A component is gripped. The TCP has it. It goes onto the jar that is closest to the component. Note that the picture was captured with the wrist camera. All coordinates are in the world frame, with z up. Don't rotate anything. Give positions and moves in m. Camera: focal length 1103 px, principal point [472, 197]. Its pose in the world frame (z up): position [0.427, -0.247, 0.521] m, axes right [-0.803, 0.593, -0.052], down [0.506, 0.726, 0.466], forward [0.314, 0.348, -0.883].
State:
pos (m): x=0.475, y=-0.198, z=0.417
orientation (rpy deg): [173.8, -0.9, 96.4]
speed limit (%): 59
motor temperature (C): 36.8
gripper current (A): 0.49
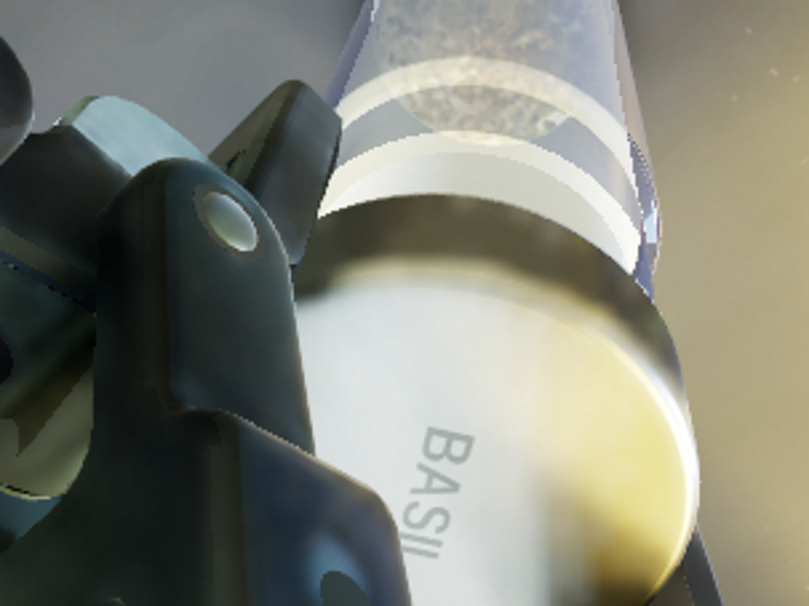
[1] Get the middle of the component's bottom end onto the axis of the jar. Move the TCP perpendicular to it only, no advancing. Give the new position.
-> x=0.473, y=-0.199, z=0.417

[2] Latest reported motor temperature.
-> 36.8 C
